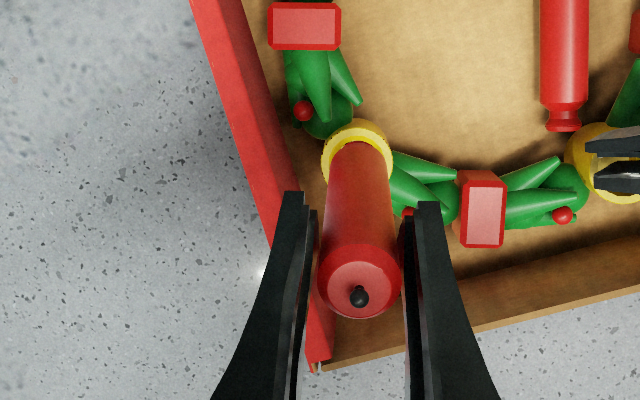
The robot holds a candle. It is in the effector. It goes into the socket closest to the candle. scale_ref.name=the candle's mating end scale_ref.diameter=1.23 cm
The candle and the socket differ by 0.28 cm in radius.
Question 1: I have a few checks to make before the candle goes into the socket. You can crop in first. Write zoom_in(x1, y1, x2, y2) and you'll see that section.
zoom_in(290, 50, 450, 210)
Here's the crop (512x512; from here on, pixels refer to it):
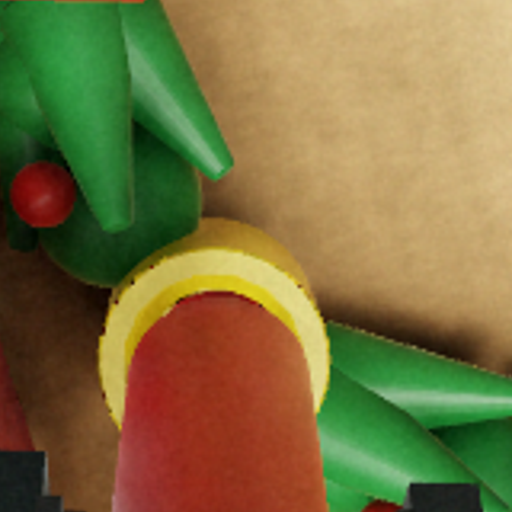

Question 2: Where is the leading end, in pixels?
(218, 349)

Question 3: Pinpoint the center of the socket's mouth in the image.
(213, 363)

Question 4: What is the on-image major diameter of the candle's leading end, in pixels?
133

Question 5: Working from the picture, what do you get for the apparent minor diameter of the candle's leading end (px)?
126

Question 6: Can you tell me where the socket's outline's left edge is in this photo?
(123, 362)

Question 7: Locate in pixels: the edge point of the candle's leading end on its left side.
(152, 349)

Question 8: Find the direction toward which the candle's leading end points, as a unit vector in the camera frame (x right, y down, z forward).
[0.05, -0.36, 0.93]

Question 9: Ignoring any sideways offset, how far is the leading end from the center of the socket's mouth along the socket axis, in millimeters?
Hard to tell from nearly end-on: roughly 14 to 37 mm. A side view would settle it.

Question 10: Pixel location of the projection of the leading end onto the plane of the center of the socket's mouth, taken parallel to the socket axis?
(215, 308)

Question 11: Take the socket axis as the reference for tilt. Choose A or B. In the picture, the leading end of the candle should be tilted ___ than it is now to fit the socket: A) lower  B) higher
A

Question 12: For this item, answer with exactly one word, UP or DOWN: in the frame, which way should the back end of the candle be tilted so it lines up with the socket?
UP

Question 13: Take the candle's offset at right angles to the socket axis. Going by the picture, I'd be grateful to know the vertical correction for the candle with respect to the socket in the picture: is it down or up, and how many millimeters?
Down, 5.7 mm

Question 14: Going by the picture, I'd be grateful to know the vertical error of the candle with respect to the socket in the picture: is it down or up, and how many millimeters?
Up, 5.7 mm

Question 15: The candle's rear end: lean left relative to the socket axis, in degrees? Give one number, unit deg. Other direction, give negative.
0

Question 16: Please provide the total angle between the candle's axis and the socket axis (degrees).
8
